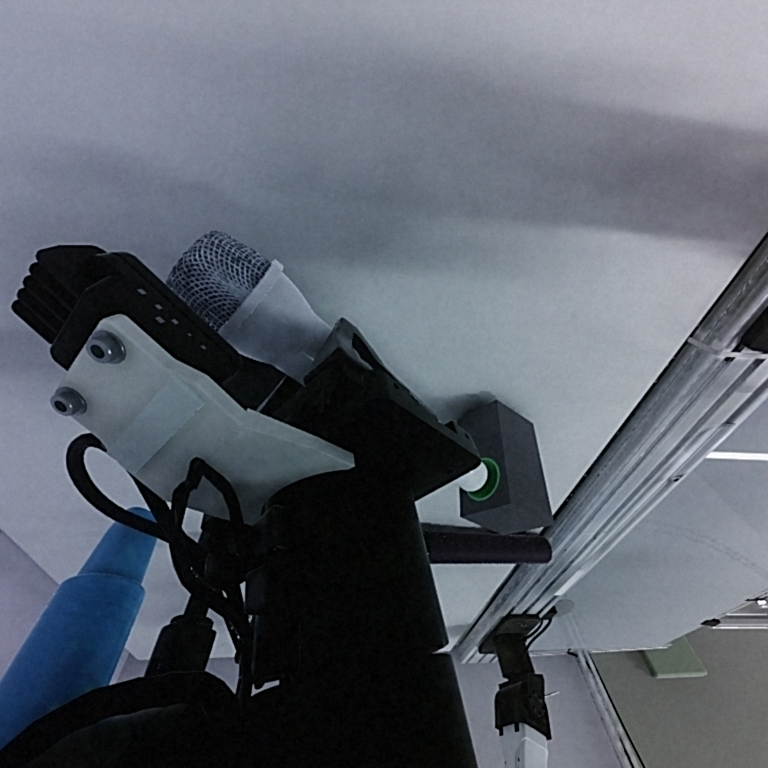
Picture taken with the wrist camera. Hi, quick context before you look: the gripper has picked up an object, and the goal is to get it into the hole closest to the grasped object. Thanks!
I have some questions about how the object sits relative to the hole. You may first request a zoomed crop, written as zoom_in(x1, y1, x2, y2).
zoom_in(450, 440, 550, 540)
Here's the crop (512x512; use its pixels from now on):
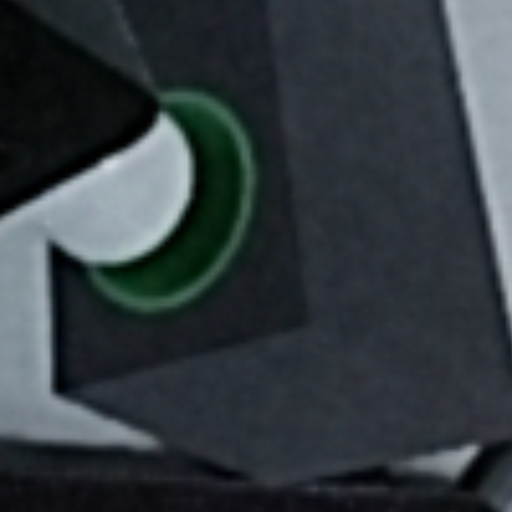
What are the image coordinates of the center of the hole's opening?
(161, 197)
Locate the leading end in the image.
(120, 186)
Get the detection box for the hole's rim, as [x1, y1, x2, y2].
[85, 102, 243, 298]
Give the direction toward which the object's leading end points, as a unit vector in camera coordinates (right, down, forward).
[0.68, 0.55, 0.48]
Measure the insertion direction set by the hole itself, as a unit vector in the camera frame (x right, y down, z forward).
[0.80, 0.45, 0.40]
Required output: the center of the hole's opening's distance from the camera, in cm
29.8 cm
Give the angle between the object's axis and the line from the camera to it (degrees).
40.5 degrees
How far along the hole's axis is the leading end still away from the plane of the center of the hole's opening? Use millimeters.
17.4 mm
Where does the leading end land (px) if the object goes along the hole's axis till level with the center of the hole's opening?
(197, 224)
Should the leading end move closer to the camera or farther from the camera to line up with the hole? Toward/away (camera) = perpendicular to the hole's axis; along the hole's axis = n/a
farther
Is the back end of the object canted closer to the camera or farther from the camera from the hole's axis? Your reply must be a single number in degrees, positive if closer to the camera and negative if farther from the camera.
6.5
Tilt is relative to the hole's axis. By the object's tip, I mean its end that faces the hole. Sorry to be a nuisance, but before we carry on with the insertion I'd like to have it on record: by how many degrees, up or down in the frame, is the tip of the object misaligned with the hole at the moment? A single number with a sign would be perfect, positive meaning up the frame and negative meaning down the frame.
-7.5°
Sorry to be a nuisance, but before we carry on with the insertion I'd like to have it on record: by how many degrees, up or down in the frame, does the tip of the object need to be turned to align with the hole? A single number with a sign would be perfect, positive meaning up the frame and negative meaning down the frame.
+7.5°
